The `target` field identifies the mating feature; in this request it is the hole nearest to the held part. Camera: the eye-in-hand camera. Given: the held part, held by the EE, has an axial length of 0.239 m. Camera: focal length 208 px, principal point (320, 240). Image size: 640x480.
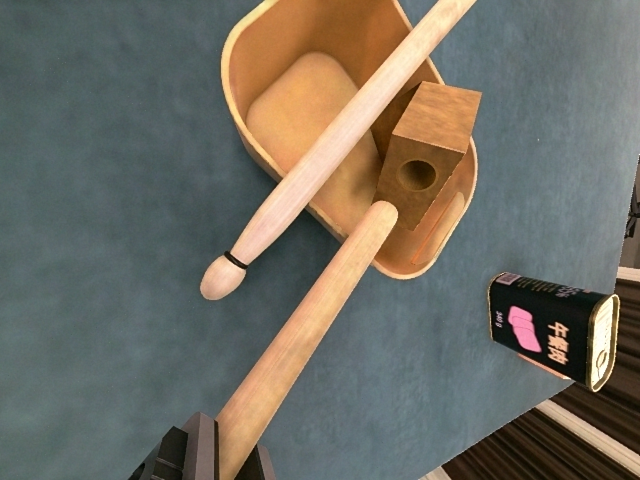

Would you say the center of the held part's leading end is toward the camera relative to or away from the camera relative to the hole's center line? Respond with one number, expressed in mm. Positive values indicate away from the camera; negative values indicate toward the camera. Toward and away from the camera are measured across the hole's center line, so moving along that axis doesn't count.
15

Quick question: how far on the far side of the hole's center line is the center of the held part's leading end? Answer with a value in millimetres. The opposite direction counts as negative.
15

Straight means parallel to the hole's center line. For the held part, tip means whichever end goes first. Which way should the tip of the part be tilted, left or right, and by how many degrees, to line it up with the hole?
Left, 7.0 degrees

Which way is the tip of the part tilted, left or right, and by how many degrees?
Right, 7.0 degrees

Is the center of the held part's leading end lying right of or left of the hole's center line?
Left

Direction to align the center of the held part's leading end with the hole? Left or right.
Right

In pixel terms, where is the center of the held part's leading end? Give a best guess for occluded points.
(386, 209)

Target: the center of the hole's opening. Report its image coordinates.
(416, 176)

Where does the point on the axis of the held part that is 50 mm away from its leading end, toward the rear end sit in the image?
(336, 282)

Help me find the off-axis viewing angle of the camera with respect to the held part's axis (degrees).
48.1°

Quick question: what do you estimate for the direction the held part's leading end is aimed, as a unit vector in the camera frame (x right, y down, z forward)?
[0.57, -0.70, 0.42]

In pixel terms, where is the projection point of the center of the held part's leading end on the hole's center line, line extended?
(409, 193)

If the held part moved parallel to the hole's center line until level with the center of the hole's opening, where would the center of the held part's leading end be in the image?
(393, 193)

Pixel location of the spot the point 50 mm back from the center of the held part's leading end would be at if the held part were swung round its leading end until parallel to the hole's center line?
(348, 290)
